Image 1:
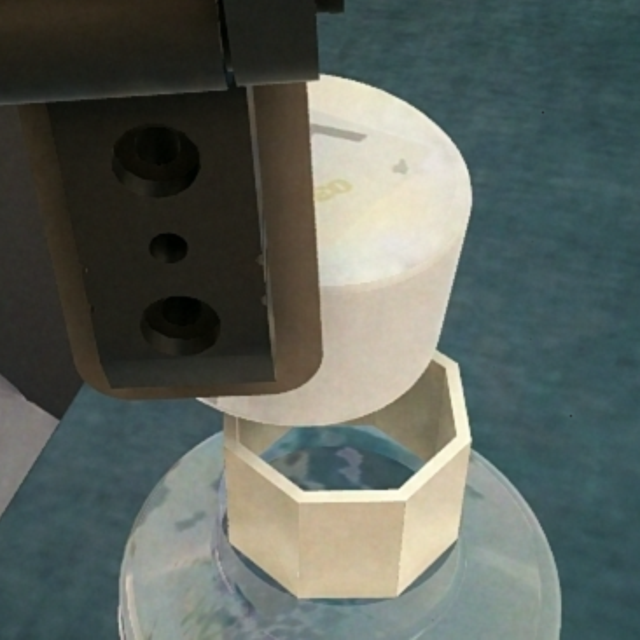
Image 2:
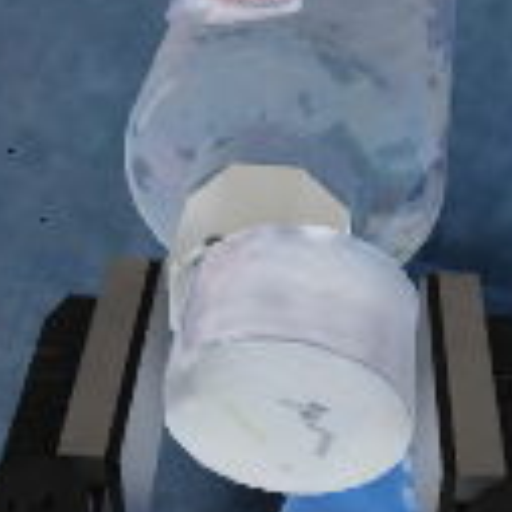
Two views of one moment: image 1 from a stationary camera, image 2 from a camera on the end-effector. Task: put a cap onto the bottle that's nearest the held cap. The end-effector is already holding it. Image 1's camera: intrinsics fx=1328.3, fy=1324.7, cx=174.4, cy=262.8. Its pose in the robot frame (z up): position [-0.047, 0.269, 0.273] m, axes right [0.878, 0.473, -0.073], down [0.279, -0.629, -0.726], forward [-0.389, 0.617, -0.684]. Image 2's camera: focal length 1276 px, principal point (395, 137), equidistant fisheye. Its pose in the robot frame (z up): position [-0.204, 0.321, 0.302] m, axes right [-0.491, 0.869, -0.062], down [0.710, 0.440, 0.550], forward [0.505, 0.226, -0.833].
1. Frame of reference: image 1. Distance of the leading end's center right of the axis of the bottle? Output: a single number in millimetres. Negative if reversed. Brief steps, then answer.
Leading end at (285, 315), bottle at (343, 404)
Gap along the axis ≈ 5.0 mm
Pushed straight on, it lands at (285, 346)
Its miss has a component of 57.3 px left
Scale that way ≈ 9.21 px/mm
Offset = 57.3 / 9.21 = 6.2 mm
Answer: -6.2

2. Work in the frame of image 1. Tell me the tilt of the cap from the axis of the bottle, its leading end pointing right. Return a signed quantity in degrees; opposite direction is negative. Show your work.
Leading end at (285, 315)
10 mm back along its center line: (293, 248)
If it were straight, that would be at (283, 248)
The difference has a component of 10.4 px right
At about 9.66 px/mm, that's 10.4 / 9.66 = 1.1 mm
Its rear end leans asin(1.1 / 10) = 6° that way, so its leading end points left
Answer: -6

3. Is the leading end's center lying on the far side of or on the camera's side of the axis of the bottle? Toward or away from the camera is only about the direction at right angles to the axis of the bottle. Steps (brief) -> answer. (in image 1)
Image 1: leading end at (285, 315), bottle at (343, 404)
Image 2: leading end at (304, 304), bottle at (249, 307)
Let g be the gap along the axis, d the offset away from image 1's camera, and s the offset to the right in image 1
s ≈ -6.2 mm
In image 1 it looks 9.4 mm out along the axis: 0.65 g + 0.76 d + 0.03 s = 9.4
In image 2 it looks 7.3 mm across the axis (right is positive): 0.99 d + 0.14 s = 7.3
Solving: g = 5.1 mm, d = 8.3 mm
Answer: far side
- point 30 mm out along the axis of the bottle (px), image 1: (347, 189)
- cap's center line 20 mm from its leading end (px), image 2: (286, 417)
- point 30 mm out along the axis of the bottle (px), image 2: (215, 458)
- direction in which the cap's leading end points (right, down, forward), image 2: [0.07, -0.64, 0.77]
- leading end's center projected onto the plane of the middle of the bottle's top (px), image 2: (308, 281)

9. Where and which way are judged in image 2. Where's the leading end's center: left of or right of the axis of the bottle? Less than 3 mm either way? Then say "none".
right

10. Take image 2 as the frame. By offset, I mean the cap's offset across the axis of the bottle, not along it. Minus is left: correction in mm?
-7.6 mm
